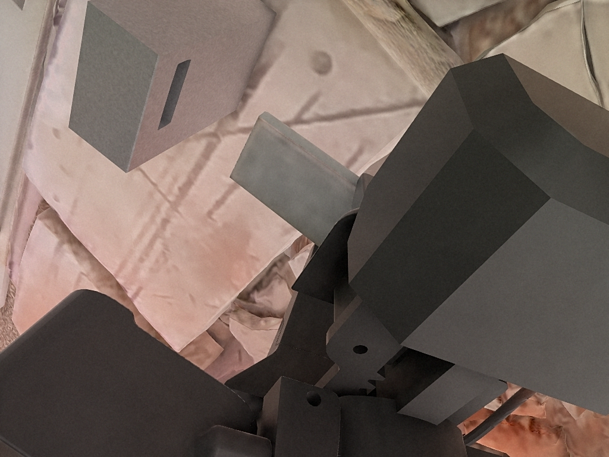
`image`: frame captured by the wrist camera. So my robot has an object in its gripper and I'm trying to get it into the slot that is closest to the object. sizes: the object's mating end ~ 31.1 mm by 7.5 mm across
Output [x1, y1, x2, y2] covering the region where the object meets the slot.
[90, 0, 420, 330]
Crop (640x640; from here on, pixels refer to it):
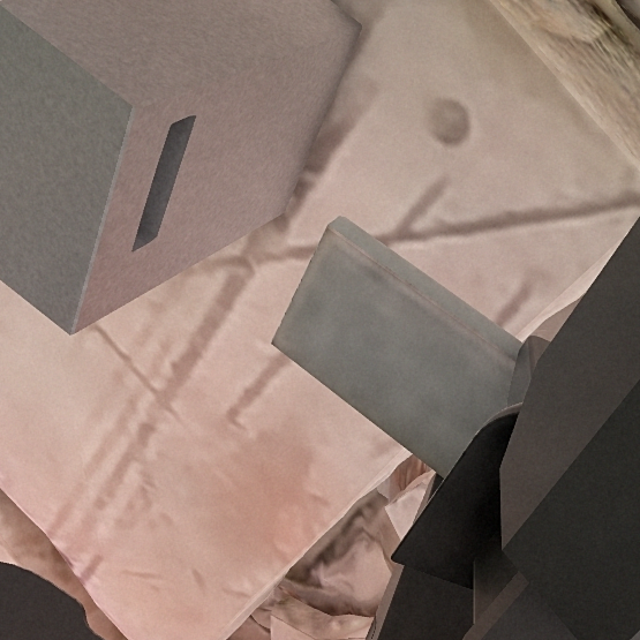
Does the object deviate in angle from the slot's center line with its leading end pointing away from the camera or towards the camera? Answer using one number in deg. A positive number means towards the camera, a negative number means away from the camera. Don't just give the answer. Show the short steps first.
If it were straight, the object would be seen about 75° from end-on
It's seen about 75° from end-on
Its tail end leans 75 - 75 = 0°
Final answer: 0
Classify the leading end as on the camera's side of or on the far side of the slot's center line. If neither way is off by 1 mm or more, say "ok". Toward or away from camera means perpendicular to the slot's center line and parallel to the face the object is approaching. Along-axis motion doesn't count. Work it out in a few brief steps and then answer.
Leading end at x=304, y=280, slot at x=162, y=185
Gap along the axis ≈ 33.5 mm
Pushed straight in, it lands at x=173, y=179
Its miss has a component of 5.0 px away from the camera
Scale that way ≈ 2.17 px/mm
Offset = 5.0 / 2.17 = 2.3 mm
Final answer: Far side
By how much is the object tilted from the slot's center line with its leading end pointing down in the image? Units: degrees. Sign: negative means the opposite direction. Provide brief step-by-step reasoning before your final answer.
Leading end at x=304, y=280
30 mm back along its center line: x=426, y=369
If it were straight, that would be at x=424, y=372
The difference has a component of 3.2 px up in the image
At about 5.15 px/mm, that's 3.2 / 5.15 = 0.6 mm
Its tail end leans asin(0.6 / 30) = 1° that way, so its leading end points down in the image
Final answer: +1
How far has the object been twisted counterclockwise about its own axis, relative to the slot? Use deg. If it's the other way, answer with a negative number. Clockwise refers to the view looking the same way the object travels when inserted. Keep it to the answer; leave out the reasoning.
-3
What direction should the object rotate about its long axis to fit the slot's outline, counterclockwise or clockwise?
Counterclockwise
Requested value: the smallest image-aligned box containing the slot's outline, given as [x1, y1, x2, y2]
[132, 115, 194, 252]
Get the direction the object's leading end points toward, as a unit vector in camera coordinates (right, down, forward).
[-0.80, -0.60, 0.08]
